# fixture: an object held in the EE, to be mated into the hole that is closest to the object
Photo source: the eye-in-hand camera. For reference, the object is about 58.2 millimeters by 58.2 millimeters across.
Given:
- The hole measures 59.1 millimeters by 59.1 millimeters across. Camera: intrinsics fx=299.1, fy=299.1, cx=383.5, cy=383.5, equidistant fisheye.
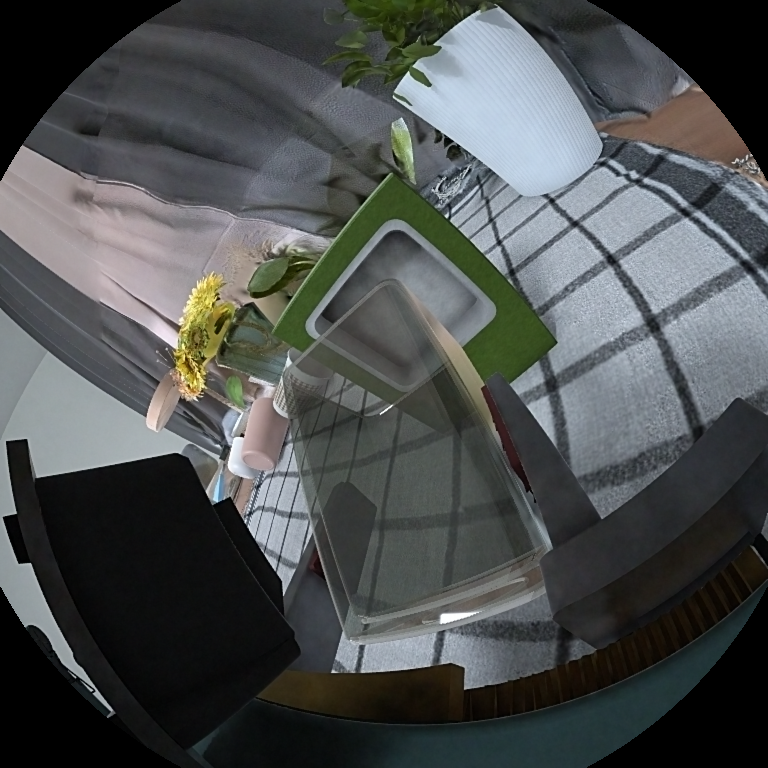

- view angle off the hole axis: 28°
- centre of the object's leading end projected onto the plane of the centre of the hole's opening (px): (377,337)
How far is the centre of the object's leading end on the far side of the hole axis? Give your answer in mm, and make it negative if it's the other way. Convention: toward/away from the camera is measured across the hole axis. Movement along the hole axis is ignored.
8.9
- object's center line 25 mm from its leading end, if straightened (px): (380,406)
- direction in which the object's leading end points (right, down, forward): [-0.30, -0.73, 0.61]
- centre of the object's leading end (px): (378,363)
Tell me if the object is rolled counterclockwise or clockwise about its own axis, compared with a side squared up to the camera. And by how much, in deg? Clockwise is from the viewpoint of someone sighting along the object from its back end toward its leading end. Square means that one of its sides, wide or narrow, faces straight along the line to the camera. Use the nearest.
24° counterclockwise
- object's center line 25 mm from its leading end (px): (398,412)
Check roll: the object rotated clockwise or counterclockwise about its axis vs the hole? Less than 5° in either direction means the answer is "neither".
clockwise
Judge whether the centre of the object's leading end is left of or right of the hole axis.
left
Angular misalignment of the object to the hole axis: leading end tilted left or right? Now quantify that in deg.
14° left
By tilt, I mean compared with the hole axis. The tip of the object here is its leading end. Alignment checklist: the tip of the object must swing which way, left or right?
right
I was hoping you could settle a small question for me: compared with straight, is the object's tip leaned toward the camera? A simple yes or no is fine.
Yes
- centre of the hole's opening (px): (402,318)
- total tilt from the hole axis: 18°
